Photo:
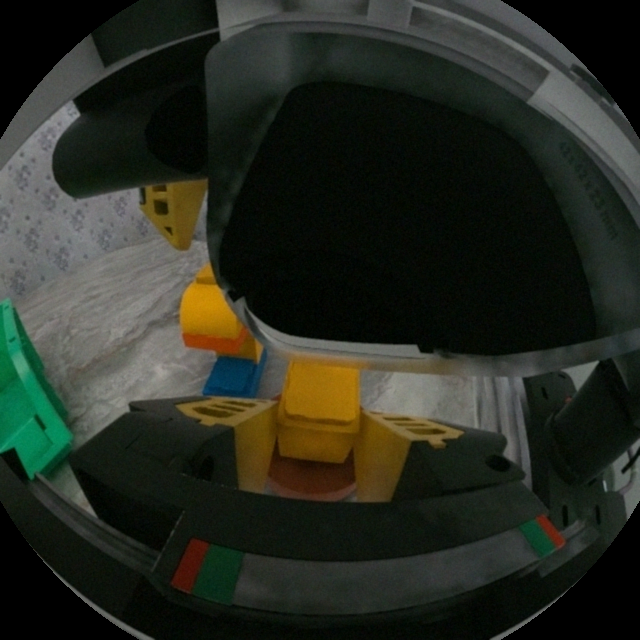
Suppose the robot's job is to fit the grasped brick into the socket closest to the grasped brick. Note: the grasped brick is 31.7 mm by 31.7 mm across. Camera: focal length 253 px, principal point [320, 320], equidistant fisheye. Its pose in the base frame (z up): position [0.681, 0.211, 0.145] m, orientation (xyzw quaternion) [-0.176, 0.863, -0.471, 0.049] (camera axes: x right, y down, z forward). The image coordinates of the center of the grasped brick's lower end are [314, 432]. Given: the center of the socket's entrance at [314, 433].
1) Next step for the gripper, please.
Swing the grasped brick's back end 6.9 degrees farther from the camera, pivoting on its lower end. Turn it 3.3 degrees counterclockwise, as seen from its back end. Move the grasped brick 2.0 mm farther from the camera. Then guide it straight in.

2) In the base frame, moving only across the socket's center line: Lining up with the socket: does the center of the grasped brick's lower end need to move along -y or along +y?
-y

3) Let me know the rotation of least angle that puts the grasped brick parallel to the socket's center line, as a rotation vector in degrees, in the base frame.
[6, 3, 0]

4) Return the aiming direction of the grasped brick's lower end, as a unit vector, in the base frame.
[0.04, -0.11, -0.99]

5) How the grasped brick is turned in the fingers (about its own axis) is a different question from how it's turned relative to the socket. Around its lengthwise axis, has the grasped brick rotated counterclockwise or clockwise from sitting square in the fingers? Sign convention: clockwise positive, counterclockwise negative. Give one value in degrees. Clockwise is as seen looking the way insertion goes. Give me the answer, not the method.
+1.5

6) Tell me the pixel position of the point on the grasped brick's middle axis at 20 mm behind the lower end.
[317, 415]

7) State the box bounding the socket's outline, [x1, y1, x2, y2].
[281, 407, 345, 461]

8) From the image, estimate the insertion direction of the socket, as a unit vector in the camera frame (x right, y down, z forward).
[-0.08, 0.83, 0.55]

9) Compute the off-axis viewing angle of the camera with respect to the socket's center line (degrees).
30.8

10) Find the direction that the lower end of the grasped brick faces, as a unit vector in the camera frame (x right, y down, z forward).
[-0.08, 0.76, 0.65]

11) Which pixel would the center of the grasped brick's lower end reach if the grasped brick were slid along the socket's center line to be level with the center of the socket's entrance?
[314, 436]

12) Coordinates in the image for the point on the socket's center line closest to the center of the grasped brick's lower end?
[315, 429]

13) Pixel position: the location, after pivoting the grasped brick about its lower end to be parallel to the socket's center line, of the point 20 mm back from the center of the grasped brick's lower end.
[317, 411]

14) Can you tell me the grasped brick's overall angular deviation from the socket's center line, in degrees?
7.0
